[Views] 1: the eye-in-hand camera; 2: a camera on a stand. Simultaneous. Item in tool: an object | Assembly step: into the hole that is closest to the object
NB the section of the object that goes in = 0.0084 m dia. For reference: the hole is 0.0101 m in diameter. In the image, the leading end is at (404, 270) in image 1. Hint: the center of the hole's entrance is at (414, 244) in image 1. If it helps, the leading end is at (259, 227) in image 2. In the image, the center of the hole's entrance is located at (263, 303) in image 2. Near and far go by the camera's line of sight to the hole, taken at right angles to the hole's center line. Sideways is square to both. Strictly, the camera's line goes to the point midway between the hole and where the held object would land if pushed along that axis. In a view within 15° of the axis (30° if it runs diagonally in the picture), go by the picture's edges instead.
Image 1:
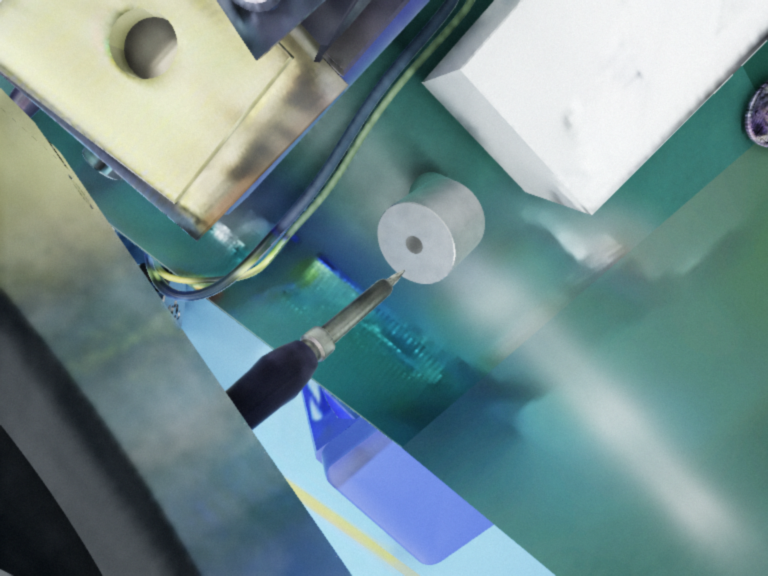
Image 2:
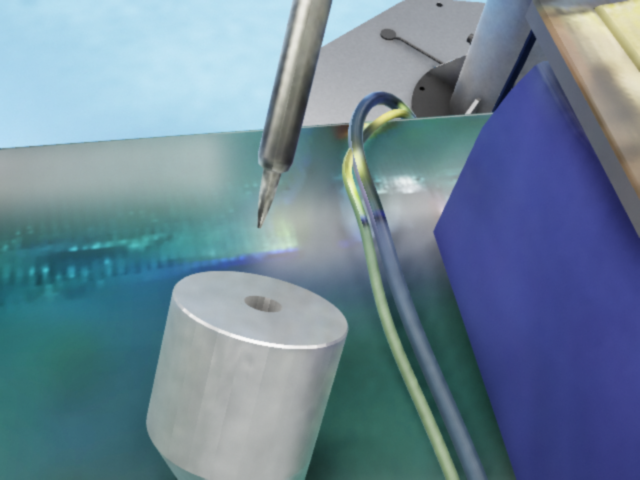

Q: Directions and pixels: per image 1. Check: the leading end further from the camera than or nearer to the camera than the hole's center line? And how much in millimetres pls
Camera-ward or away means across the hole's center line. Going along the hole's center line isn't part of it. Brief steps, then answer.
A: Image 1: leading end at (404, 270), hole at (414, 244)
Image 2: leading end at (259, 227), hole at (263, 303)
Let g be the gap along the axis, d the offset away from image 1's camera, and s the offset downward in image 1
s ≈ 6.5 mm
In image 1 it looks 11.2 mm out along the axis: 0.65 g + 0.76 d - 0.02 s = 11.2
In image 2 it looks 17.4 mm out along the axis: 0.93 g + 0.34 d - 0.12 s = 17.4
Solving: g = 20.5 mm, d = -2.6 mm
Answer: 2.6 mm nearer
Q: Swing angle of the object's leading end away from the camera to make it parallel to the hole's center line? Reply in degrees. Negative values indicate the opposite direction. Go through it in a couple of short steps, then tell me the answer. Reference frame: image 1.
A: If it were straight, the object would be seen about 43° from end-on
It's seen about 45° from end-on
Its back end leans 45 - 43 = 2° further from the camera, so its leading end points nearer to the camera
Answer: +2
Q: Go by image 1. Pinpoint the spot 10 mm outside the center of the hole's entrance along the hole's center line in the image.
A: (403, 253)
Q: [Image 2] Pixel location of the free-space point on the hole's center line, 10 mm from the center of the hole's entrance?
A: (272, 267)
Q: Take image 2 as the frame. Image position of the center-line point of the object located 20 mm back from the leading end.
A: (278, 146)
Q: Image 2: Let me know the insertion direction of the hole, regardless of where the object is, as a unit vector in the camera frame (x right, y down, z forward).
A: [-0.25, 0.94, 0.23]
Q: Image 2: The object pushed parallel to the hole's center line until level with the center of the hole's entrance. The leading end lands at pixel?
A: (240, 304)
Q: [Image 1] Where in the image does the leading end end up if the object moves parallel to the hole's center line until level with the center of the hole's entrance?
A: (425, 252)
